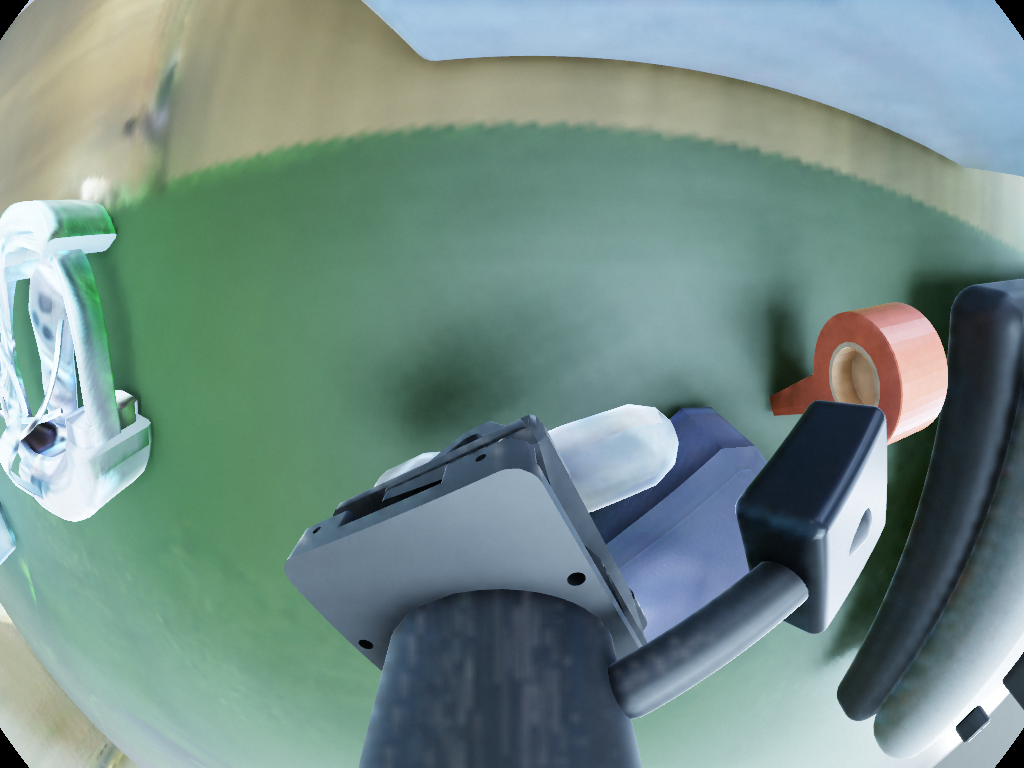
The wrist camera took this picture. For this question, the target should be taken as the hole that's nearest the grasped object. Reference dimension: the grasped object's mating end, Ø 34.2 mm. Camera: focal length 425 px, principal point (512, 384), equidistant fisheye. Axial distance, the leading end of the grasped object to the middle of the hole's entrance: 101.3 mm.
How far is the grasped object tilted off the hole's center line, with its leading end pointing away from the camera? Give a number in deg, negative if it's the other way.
-10
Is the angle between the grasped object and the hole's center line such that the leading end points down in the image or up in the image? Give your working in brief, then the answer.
Leading end at (674, 432)
30 mm back along its center line: (604, 458)
If it were straight, that would be at (602, 448)
The difference has a component of 10.0 px down in the image
At about 2.51 px/mm, that's 10.0 / 2.51 = 4.0 mm
Its tail end leans asin(4.0 / 30) = 8° that way, so its leading end points up in the image
Answer: up
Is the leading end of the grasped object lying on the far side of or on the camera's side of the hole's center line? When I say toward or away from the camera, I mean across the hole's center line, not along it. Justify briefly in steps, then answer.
Leading end at (674, 432), hole at (853, 383)
Gap along the axis ≈ 101.3 mm
Pushed straight in, it lands at (859, 381)
Its miss has a component of 6.4 px towards the camera
Scale that way ≈ 1.26 px/mm
Offset = 6.4 / 1.26 = 5.1 mm
Answer: camera's side
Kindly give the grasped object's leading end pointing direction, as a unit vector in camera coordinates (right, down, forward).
[0.91, -0.35, -0.20]
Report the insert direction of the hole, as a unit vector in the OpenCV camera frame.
[0.98, -0.20, -0.06]
